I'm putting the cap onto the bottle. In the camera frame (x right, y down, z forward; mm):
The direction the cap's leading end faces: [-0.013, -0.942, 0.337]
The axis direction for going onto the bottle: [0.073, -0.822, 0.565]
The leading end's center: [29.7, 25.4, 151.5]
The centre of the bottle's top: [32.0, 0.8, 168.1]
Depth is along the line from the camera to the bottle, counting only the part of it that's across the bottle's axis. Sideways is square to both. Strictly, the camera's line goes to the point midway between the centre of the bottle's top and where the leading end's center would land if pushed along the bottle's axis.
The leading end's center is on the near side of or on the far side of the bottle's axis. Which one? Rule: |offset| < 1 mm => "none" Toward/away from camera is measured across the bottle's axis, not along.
none

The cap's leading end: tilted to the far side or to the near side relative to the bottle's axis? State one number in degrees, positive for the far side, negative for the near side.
-15

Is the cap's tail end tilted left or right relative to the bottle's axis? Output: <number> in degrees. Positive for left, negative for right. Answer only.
-2
